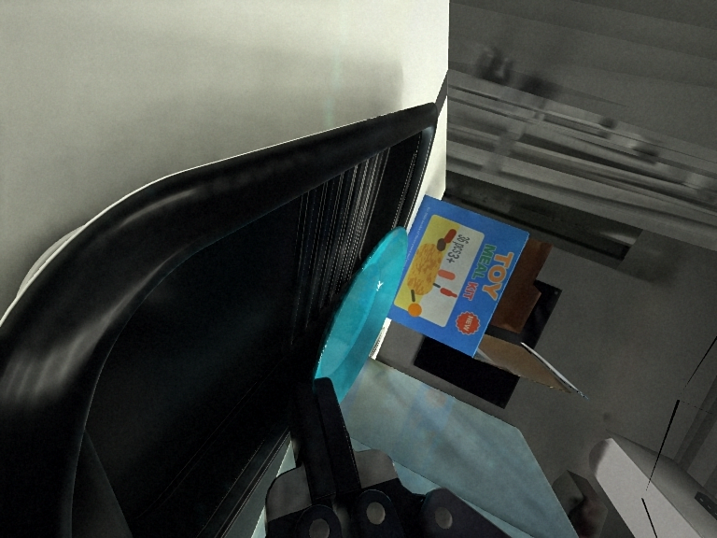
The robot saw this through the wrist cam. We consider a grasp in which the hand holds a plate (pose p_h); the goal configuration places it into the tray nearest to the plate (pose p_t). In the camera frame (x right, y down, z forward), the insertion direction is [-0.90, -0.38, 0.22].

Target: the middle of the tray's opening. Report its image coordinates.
(344, 292)

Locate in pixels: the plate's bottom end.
(349, 317)

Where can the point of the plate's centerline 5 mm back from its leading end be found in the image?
(358, 321)

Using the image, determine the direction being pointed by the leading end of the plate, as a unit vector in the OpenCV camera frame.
[-0.88, -0.38, 0.28]

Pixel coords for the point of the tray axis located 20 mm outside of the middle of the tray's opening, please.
(383, 309)

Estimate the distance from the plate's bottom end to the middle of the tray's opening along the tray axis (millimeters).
6 mm

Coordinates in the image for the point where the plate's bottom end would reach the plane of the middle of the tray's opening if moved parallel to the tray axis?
(338, 312)

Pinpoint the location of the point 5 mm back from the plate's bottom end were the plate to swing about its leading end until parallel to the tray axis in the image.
(358, 321)

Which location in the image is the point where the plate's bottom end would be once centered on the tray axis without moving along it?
(355, 296)

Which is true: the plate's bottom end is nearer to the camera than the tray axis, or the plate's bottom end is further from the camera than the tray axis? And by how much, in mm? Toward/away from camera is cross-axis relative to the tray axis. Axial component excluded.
Further, 7 mm

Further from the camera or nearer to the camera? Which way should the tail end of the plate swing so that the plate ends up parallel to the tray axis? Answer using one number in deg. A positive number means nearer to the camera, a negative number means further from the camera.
-4
